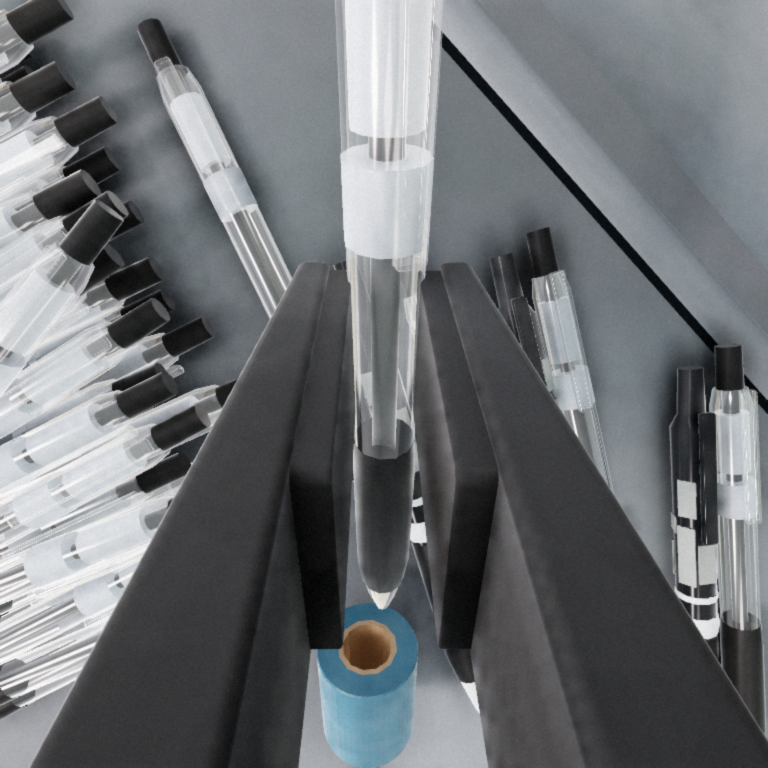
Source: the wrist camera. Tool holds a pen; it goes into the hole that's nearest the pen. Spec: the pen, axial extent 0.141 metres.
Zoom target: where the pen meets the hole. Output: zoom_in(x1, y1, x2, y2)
zoom_in(270, 430, 520, 680)
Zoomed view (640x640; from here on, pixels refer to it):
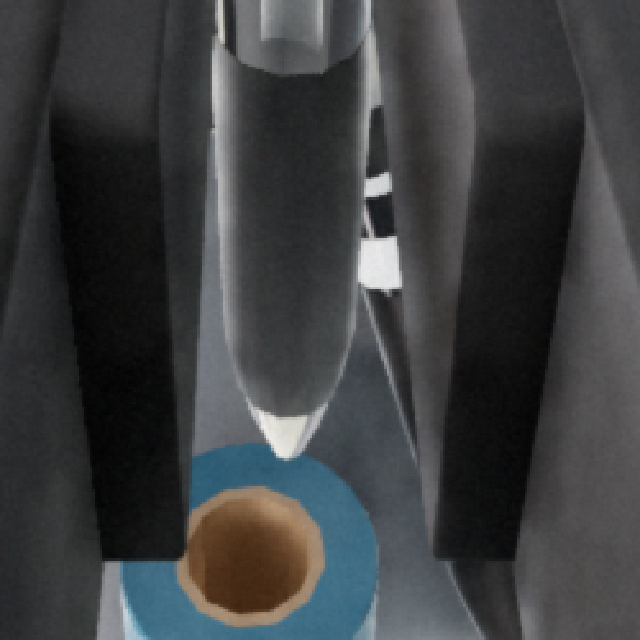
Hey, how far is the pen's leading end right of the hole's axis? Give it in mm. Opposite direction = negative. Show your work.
Leading end at [287, 448], hole at [249, 553]
Gap along the axis ≈ 15.8 mm
Pushed straight in, it lands at [286, 552]
Its miss has a component of 37.4 px right
Scale that way ≈ 10.16 px/mm
Offset = 37.4 / 10.16 = 3.7 mm
Answer: 3.7
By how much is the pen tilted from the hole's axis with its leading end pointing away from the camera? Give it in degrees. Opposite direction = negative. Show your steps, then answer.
If it were straight, the pen would be seen about 37° from end-on
It's seen about 27° from end-on
Its back end leans 37 - 27 = 10° towards the camera, so its leading end points away from the camera
Answer: 10
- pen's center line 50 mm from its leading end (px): [291, 89]
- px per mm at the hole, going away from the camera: 9.5
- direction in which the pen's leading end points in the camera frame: [-0.01, 0.77, 0.64]
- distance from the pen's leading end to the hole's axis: 3.7 mm
